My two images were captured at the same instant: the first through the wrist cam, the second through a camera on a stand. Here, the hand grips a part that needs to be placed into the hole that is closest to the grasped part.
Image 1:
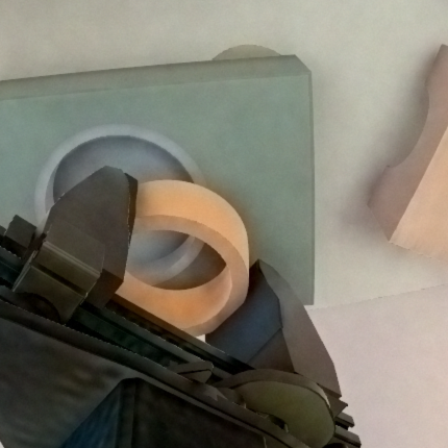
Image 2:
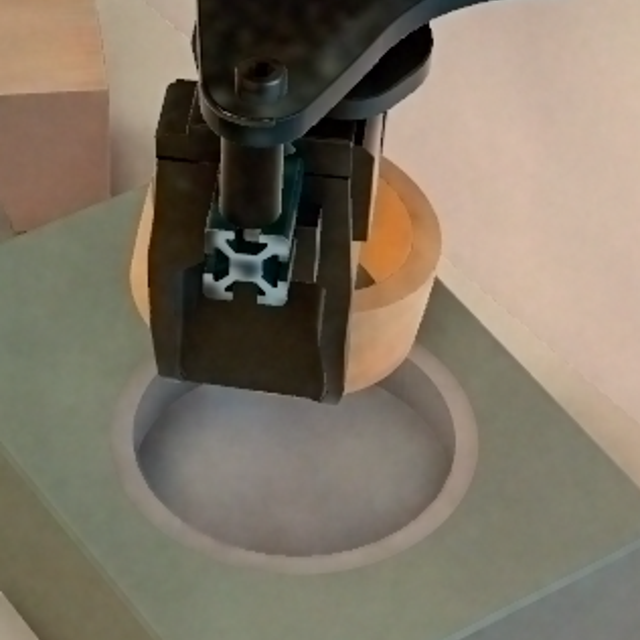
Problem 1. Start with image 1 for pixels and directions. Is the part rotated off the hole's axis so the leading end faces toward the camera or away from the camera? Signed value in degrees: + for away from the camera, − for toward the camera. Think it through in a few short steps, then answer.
If it were straight, the part would be seen about 27° from end-on
It's seen about 38° from end-on
Its tail end leans 38 - 27 = 11° away from the camera, so its leading end points toward the camera
Answer: -11
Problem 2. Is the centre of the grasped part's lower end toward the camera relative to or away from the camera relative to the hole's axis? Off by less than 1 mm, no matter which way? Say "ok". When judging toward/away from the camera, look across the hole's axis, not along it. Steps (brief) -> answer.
Image 1: leading end at (171, 245), hole at (121, 211)
Image 2: leading end at (274, 297), hole at (295, 434)
Let g be the gap along the axis, d the offset away from image 1's camera, and s the offset to the right in image 1
s ≈ 15.7 mm
In image 1 it looks 3.9 mm out along the axis: 0.42 g + 0.9 d - 0.1 s = 3.9
In image 2 it looks 19.0 mm out along the axis: 0.68 g + 0.2 d + 0.7 s = 19.0
Solving: g = 11.6 mm, d = 0.7 mm
Answer: ok
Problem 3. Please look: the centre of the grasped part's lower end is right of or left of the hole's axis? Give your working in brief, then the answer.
Leading end at (171, 245), hole at (121, 211)
Gap along the axis ≈ 11.6 mm
Pushed straight in, it lands at (174, 226)
Its miss has a component of 55.3 px right
Scale that way ≈ 3.53 px/mm
Offset = 55.3 / 3.53 = 15.7 mm
Answer: Right
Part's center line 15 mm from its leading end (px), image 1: (165, 281)
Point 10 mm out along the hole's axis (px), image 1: (115, 225)
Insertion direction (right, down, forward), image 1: [0.09, -0.31, 0.95]
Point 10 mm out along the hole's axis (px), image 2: (297, 384)
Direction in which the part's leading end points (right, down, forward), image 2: [-0.28, 0.71, 0.65]
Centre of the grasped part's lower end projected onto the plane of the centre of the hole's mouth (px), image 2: (272, 355)
